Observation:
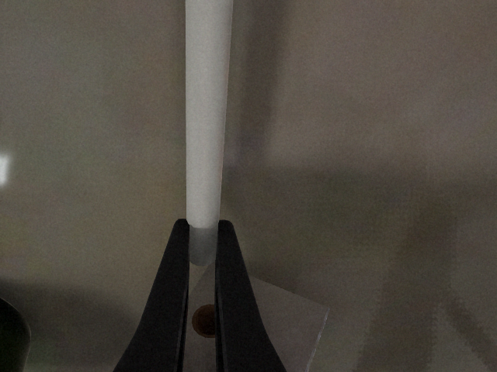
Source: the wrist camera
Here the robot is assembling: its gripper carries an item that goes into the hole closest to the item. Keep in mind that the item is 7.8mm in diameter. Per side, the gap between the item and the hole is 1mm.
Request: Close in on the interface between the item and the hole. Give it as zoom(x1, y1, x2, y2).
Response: zoom(90, 132, 330, 372)
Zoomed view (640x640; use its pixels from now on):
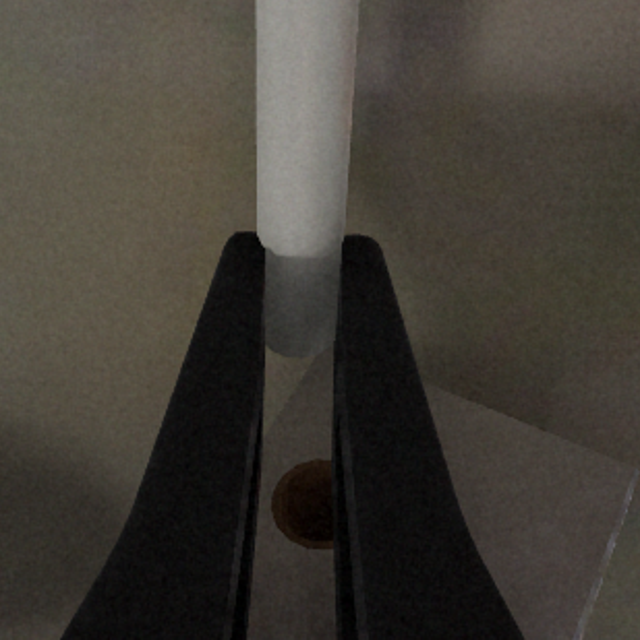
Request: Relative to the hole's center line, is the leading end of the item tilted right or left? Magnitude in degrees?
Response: 1 deg left
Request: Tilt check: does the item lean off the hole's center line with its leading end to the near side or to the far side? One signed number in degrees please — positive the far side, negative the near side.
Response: 0
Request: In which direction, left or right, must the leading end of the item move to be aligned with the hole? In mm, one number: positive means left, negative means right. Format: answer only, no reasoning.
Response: -3
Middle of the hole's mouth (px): x=322, y=503
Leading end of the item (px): x=298, y=330
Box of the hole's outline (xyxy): [279, 466, 364, 541]
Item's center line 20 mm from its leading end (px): x=302, y=188
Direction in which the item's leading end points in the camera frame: [-0.08, 0.72, 0.69]
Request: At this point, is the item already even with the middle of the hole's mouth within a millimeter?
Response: No
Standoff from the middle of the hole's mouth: 32 mm
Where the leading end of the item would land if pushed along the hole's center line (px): x=296, y=502
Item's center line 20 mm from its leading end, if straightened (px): x=299, y=188
